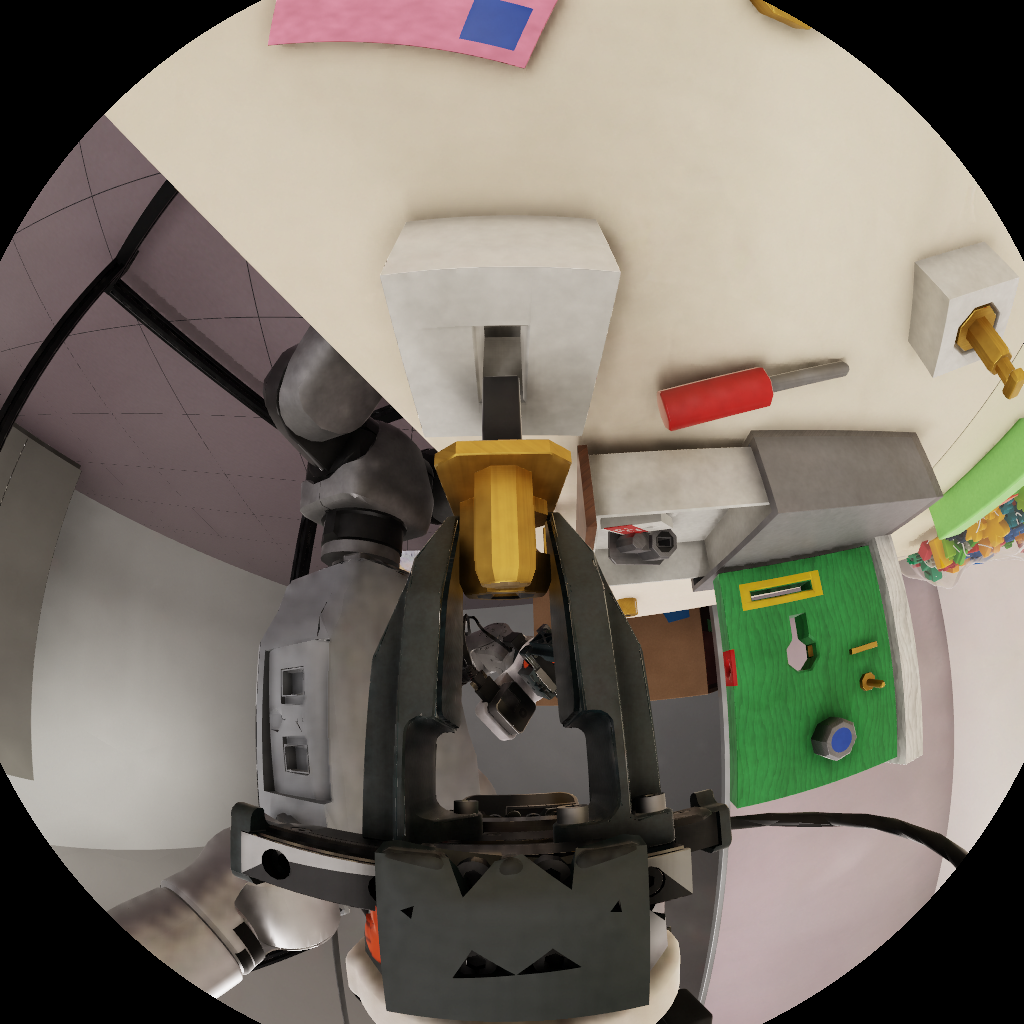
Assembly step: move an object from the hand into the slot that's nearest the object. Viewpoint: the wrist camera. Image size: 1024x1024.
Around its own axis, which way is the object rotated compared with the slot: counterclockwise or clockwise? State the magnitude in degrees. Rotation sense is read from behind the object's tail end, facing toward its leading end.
clockwise, 1 deg
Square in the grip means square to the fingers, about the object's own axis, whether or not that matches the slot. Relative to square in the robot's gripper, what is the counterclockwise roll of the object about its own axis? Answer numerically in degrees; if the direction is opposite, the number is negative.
-1
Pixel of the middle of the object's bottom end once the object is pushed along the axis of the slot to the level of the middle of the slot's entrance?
(501, 392)
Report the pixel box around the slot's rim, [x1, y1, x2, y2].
[473, 326, 528, 402]
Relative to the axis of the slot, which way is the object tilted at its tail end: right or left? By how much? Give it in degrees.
right, 1 deg
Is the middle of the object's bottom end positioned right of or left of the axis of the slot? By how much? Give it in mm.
left, 0.2 mm
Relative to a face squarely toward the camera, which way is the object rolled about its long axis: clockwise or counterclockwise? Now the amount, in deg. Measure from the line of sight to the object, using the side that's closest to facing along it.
0 deg
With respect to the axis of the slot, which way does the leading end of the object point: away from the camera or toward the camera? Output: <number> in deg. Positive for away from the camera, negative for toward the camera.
-7
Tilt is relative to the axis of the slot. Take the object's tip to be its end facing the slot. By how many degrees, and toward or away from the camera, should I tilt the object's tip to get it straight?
7 degrees, away from the camera.
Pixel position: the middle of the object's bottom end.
(501, 400)
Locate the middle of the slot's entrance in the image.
(501, 367)
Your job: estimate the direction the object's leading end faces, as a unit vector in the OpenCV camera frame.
[-0.03, -0.95, 0.32]
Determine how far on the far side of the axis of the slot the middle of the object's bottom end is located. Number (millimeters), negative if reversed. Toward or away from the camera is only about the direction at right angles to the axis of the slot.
10.3
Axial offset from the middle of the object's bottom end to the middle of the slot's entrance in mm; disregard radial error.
3.5 mm
